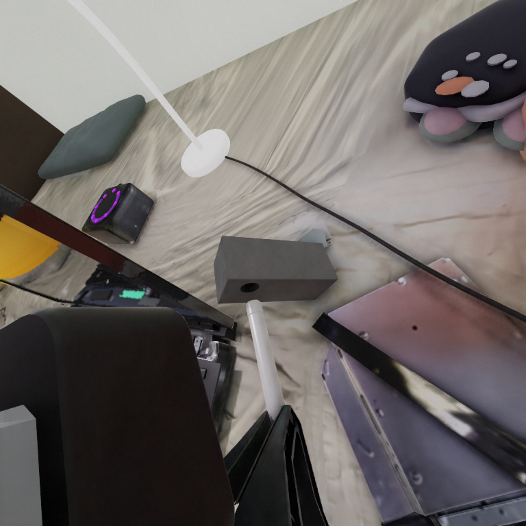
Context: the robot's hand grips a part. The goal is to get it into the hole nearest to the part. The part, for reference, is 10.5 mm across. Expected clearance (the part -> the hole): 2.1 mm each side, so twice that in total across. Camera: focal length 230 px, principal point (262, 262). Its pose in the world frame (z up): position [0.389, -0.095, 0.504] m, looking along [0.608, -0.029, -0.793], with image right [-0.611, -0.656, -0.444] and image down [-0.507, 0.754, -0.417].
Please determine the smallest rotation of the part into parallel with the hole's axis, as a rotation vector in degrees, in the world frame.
[1, 1, -1]

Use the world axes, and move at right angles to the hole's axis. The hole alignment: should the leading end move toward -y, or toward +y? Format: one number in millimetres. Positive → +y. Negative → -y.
1.9

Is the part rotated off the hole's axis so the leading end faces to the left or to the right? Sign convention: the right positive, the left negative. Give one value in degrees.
-1

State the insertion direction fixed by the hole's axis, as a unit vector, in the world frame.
[0.87, -0.50, 0.00]

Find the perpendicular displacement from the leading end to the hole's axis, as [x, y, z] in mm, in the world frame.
[1.1, 1.9, -4.5]

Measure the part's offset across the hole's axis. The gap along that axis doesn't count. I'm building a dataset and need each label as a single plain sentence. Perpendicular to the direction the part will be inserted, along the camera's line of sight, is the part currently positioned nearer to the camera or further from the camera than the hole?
It is positioned nearer to the camera.

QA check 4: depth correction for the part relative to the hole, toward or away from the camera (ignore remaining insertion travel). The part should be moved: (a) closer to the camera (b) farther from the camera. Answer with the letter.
b

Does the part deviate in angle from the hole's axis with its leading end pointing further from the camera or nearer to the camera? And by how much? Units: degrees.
nearer, 1 deg

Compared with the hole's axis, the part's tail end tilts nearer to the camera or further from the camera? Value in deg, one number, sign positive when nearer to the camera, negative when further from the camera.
-1
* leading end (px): (252, 302)
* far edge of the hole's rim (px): (250, 292)
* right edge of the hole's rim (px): (259, 285)
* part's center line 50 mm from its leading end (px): (270, 380)
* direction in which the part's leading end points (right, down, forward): [-0.22, -0.82, 0.52]
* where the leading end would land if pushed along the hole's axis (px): (249, 284)
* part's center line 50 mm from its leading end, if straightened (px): (268, 380)
